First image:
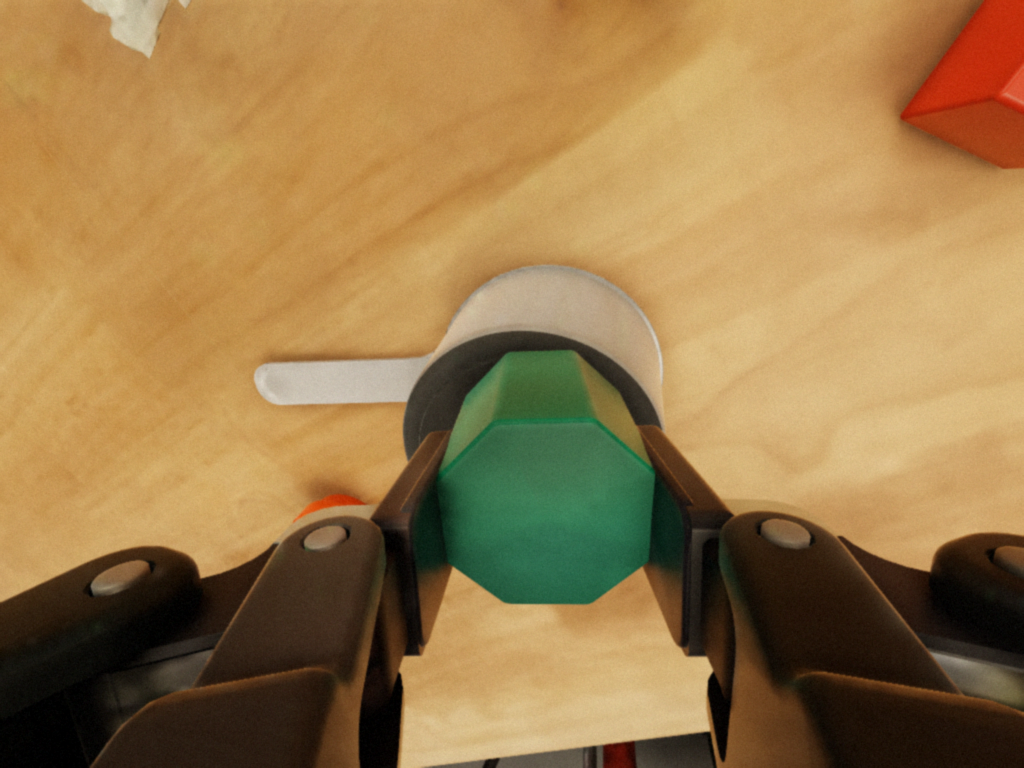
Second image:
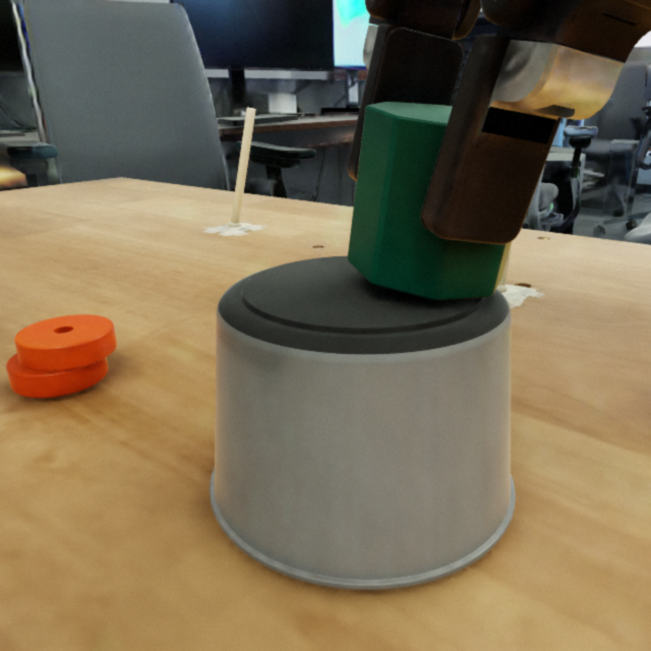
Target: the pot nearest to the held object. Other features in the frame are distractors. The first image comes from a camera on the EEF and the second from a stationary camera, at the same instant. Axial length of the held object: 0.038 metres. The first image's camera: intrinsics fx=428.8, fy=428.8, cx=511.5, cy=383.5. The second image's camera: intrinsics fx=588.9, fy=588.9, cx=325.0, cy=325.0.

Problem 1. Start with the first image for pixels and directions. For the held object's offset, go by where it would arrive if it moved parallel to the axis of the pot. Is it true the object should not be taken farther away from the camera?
No

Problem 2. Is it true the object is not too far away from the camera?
Yes

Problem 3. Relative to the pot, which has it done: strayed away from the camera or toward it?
toward

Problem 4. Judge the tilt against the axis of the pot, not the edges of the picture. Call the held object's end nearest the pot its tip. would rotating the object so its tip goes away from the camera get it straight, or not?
no

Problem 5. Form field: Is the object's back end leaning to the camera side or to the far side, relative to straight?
The back end leans 6° to the camera side.

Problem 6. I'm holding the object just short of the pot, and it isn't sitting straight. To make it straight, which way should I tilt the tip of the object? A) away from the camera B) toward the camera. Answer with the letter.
B

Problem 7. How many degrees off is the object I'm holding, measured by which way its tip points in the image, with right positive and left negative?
-6°

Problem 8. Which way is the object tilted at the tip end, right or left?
Left

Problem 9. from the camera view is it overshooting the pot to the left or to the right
to the right

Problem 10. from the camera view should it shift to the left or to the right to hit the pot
to the left

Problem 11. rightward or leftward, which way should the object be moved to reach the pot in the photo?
leftward
